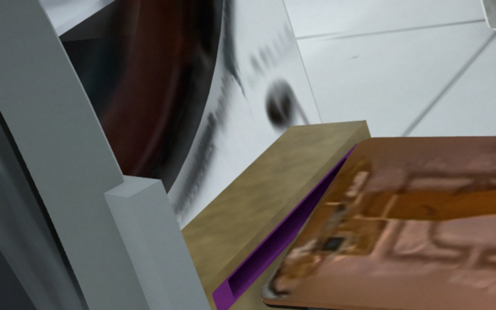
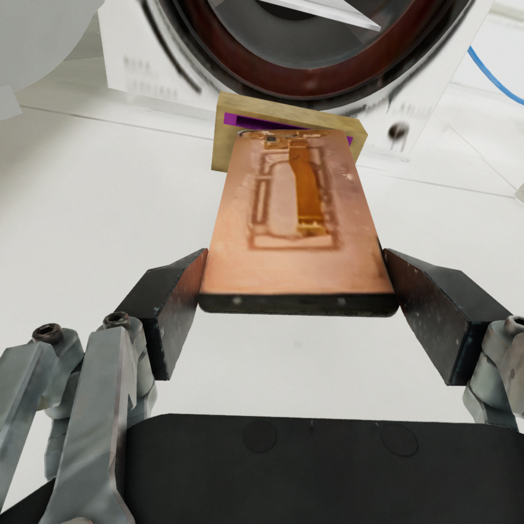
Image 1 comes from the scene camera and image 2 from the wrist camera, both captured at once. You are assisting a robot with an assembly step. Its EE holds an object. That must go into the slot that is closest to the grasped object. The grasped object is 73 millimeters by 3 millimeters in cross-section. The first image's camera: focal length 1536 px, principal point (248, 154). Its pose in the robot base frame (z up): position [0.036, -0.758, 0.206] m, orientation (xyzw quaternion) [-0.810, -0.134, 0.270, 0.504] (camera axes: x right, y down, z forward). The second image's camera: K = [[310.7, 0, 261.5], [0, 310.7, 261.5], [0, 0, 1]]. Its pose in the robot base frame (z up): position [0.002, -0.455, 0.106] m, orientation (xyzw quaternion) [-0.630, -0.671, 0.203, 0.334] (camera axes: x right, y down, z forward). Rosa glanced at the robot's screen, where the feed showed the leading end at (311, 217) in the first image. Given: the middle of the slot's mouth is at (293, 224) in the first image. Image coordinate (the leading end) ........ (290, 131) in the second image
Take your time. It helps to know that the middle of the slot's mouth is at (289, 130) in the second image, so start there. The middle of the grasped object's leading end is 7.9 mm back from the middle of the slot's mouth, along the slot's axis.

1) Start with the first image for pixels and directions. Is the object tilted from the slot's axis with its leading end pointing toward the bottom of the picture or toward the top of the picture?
up
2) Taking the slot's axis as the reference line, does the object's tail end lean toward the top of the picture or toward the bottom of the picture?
down
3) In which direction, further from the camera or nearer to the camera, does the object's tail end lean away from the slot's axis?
nearer
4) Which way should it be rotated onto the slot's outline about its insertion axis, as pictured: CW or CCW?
CW
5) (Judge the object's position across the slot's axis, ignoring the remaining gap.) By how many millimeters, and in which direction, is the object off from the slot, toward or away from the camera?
2 mm toward the camera
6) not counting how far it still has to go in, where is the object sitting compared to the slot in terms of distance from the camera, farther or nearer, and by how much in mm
nearer, 2 mm
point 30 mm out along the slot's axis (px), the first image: (379, 221)
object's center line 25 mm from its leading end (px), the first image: (382, 219)
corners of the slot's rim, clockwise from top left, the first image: (345, 157), (351, 174), (234, 299), (227, 280)
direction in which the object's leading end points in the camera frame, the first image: [-0.80, 0.00, 0.61]
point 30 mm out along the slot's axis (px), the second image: (293, 149)
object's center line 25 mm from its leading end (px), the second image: (290, 148)
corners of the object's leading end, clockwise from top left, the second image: (240, 129), (340, 129), (340, 133), (240, 133)
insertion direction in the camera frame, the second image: [-0.02, -0.71, 0.70]
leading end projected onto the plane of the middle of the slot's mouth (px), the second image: (289, 126)
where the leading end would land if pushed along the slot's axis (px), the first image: (289, 218)
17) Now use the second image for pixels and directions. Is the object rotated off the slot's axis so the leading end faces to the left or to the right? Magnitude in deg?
4° right
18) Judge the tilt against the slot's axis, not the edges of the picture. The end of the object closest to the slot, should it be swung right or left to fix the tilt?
It should be swung left.
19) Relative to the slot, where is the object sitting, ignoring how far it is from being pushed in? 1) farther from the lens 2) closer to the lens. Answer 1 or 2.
2
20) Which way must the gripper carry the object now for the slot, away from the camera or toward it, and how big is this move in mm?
Away from the camera, 3 mm.
